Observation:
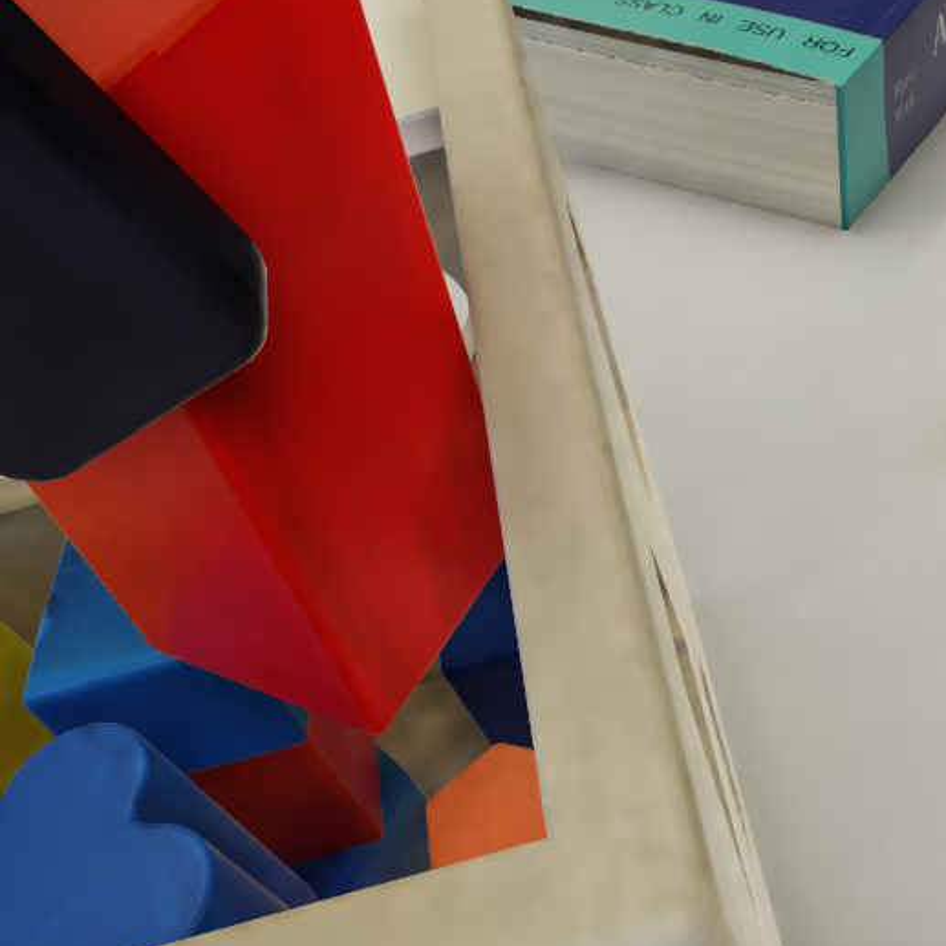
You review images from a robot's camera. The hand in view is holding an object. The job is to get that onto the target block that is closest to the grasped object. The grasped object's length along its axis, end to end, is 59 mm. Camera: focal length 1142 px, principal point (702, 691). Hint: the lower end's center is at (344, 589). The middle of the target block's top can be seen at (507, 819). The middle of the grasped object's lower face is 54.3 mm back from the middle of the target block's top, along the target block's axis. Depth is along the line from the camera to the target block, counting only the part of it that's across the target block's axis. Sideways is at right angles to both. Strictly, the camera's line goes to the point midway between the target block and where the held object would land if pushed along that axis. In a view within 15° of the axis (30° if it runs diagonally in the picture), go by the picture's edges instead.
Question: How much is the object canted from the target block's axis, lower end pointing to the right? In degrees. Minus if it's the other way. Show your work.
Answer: Lower end at (344, 589)
50 mm back along its center line: (99, 127)
If it were straight, that would be at (27, 148)
The difference has a component of 70.9 px to the right
At about 14.85 px/mm, that's 70.9 / 14.85 = 4.8 mm
Its rear end leans asin(4.8 / 50) = 6° that way, so its lower end points to the left
Answer: -6
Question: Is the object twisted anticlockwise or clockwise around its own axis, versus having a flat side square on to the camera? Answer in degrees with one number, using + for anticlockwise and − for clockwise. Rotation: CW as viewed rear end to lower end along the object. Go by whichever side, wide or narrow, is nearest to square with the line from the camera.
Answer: 35
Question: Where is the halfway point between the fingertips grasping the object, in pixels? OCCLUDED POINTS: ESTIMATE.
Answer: (192, 206)
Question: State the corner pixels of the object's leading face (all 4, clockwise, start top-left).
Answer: (312, 463), (531, 530), (382, 742), (147, 651)
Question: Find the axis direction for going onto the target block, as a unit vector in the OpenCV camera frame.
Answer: [0.18, 0.53, 0.83]
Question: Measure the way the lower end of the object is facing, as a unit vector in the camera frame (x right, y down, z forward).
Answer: [0.08, 0.56, 0.82]
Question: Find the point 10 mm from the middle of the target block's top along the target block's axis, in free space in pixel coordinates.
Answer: (484, 787)
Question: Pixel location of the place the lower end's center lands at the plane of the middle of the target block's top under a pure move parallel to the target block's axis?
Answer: (507, 818)
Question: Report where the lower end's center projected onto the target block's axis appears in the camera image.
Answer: (343, 591)
